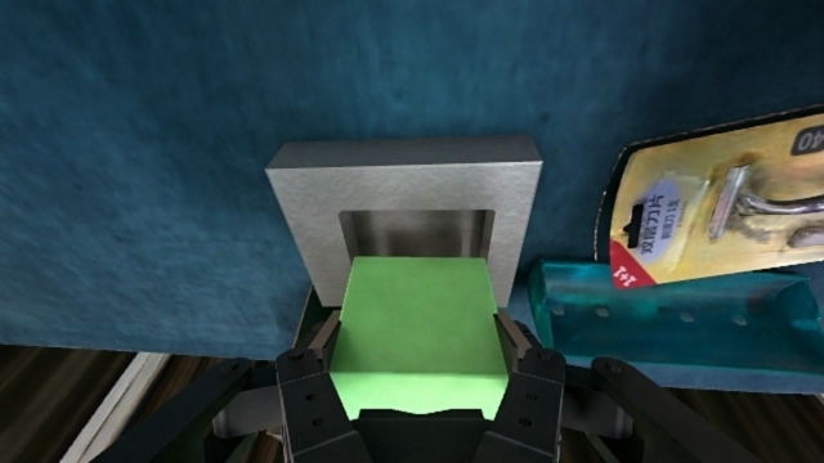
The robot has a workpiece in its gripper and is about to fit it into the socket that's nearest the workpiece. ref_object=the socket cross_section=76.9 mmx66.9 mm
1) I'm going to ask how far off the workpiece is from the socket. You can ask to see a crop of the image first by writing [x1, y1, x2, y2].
[240, 113, 590, 463]
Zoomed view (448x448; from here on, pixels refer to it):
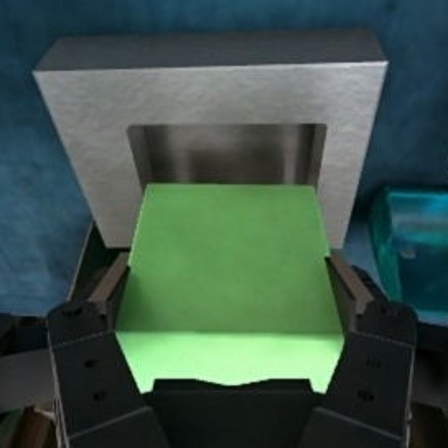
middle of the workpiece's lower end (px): [229, 231]
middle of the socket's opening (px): [227, 185]
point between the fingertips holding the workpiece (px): [229, 277]
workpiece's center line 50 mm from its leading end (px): [224, 335]
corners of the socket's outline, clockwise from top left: [123, 124], [328, 120], [311, 232], [152, 232]
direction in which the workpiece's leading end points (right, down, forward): [0.05, -0.60, 0.80]
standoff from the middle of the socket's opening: 3.8 mm
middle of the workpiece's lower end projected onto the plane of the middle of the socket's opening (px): [229, 224]
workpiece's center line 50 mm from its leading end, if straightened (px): [225, 340]
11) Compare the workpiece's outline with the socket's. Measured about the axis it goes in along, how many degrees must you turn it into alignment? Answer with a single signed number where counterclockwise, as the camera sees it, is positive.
+2.0 degrees
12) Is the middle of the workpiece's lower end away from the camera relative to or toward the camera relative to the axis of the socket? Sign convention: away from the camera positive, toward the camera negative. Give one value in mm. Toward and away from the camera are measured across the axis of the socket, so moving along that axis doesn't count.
26.7
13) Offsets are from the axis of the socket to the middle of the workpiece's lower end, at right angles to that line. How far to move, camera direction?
26.7 mm toward the camera.
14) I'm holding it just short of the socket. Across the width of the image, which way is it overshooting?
To the right.
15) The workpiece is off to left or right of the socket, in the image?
Right
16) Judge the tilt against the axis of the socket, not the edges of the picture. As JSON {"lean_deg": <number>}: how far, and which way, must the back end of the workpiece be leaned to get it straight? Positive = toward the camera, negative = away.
{"lean_deg": -4.6}
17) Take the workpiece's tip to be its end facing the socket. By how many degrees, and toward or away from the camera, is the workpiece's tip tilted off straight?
4.6 degrees, away from the camera.
